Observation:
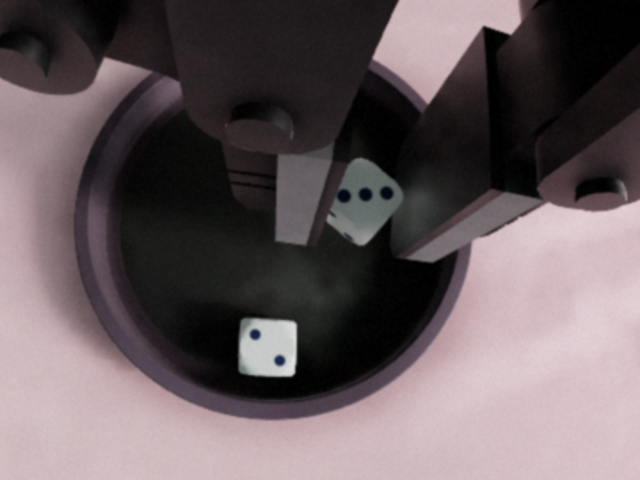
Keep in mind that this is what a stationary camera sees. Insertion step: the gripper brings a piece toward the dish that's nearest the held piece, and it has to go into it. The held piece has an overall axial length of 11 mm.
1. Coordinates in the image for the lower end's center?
(354, 209)

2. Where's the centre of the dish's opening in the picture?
(274, 200)

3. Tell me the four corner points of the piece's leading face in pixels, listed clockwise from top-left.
(351, 169), (394, 206), (358, 249), (313, 211)

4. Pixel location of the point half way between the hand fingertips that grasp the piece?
(366, 183)

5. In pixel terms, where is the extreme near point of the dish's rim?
(218, 394)

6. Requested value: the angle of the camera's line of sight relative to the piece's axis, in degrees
16

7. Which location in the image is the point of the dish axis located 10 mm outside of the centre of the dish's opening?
(274, 182)

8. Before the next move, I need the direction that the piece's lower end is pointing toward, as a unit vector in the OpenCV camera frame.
[-0.19, 0.18, 0.97]

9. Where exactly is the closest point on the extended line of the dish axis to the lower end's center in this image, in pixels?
(274, 190)

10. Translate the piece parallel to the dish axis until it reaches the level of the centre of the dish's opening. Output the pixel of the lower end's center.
(349, 217)

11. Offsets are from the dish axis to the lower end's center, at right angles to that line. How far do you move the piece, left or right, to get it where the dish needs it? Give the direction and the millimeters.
15.0 mm left

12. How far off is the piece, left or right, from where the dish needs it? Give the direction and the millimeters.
15.0 mm right

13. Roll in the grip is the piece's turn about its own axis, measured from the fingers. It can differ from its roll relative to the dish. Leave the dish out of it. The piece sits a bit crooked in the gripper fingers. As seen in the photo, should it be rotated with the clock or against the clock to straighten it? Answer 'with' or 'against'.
against

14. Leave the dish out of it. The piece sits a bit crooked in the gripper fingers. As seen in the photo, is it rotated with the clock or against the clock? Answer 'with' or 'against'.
with

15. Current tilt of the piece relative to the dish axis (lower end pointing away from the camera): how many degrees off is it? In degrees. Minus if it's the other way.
5
